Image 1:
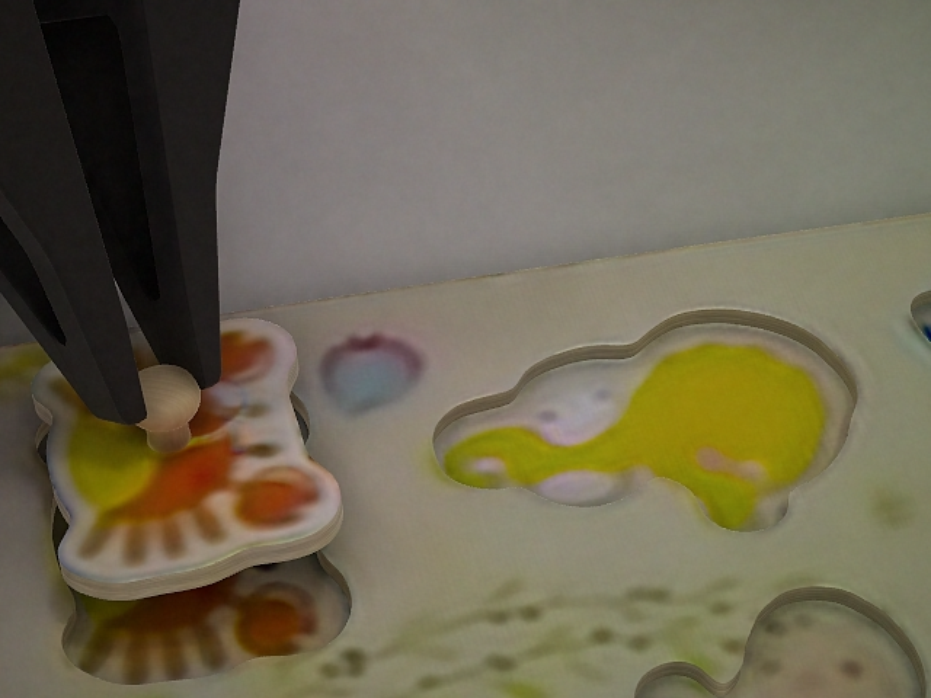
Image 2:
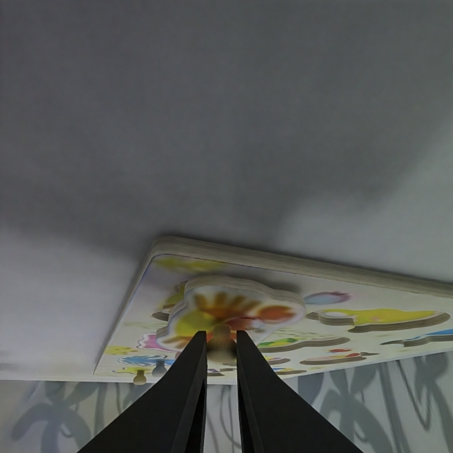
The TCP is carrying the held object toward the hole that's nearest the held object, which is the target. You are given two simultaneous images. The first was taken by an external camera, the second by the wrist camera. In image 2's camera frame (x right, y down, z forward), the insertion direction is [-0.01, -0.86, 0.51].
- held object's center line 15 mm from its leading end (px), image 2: (225, 360)

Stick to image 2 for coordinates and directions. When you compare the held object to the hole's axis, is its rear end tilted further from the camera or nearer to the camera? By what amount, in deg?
nearer, 10.6 degrees
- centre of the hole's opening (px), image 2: (217, 307)
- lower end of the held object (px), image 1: (184, 458)

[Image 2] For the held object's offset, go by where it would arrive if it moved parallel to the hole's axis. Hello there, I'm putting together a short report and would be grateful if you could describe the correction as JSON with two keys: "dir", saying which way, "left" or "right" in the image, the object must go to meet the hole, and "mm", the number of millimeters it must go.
{"dir": "left", "mm": 3.0}

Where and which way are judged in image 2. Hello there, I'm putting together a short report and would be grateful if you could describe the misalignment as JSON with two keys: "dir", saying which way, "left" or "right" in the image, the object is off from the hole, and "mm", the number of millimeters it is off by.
{"dir": "right", "mm": 3.0}
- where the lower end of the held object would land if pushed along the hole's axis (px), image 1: (186, 485)
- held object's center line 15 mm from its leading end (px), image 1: (171, 385)

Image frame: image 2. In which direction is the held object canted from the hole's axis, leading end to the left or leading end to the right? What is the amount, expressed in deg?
right, 0.6 degrees

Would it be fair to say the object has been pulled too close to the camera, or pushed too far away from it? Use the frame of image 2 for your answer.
pulled

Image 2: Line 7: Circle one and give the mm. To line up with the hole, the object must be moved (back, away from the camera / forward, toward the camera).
Back, away from the camera, 6.6 mm
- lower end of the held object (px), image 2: (225, 319)
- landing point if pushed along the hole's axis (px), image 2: (225, 302)
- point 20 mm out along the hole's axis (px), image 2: (217, 360)
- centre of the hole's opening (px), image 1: (191, 520)

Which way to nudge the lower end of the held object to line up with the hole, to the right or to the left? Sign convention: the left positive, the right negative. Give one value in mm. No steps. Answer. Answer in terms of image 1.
-0.5

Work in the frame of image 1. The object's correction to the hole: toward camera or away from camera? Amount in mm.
Toward camera, 7.2 mm.
